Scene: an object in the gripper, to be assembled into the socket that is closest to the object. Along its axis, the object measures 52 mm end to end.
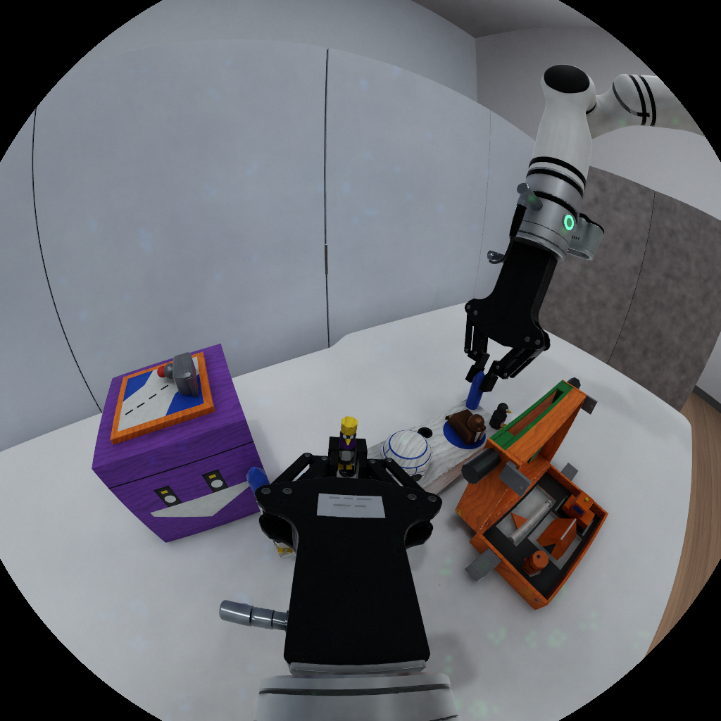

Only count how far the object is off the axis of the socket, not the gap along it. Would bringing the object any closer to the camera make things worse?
Yes

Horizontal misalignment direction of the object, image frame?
left

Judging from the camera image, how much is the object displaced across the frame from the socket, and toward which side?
3.1 mm toward the left

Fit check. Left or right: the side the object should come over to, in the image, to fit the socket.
Right

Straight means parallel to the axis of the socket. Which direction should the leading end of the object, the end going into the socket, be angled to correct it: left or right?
right

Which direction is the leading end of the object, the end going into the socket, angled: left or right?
left
